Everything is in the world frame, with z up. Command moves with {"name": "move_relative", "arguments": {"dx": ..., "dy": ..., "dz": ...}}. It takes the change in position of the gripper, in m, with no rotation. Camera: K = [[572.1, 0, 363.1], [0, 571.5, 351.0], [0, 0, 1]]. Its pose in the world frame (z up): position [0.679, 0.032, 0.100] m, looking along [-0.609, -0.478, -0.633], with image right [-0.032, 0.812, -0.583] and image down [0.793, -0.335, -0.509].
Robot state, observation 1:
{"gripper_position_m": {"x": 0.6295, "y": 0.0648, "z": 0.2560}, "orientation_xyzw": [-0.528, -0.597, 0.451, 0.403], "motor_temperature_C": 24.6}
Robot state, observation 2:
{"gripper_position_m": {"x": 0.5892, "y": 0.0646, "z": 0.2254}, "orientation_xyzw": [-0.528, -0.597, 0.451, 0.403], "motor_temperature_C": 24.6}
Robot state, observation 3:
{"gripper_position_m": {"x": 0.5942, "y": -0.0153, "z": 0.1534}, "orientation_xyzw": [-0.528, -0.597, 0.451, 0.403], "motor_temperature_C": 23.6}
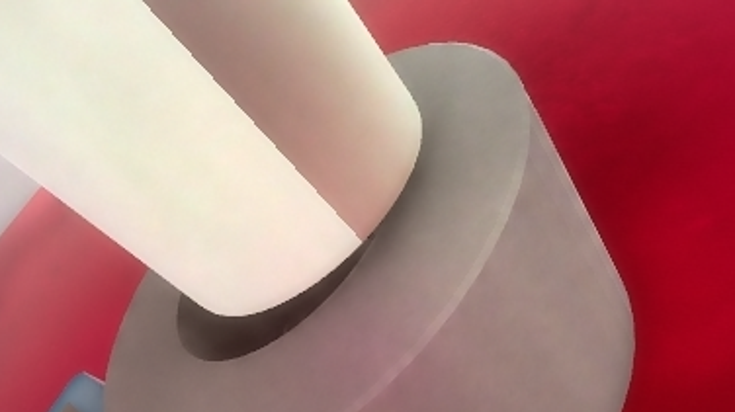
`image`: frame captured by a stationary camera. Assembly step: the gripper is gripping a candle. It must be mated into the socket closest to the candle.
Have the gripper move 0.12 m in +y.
{"name": "move_relative", "arguments": {"dx": 0.0000, "dy": 0.1200, "dz": 0.0000}}

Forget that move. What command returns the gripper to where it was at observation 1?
{"name": "move_relative", "arguments": {"dx": 0.0353, "dy": 0.0801, "dz": 0.1026}}

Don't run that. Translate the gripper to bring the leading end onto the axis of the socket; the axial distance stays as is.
{"name": "move_relative", "arguments": {"dx": 0.0036, "dy": -0.0064, "dz": 0.0000}}
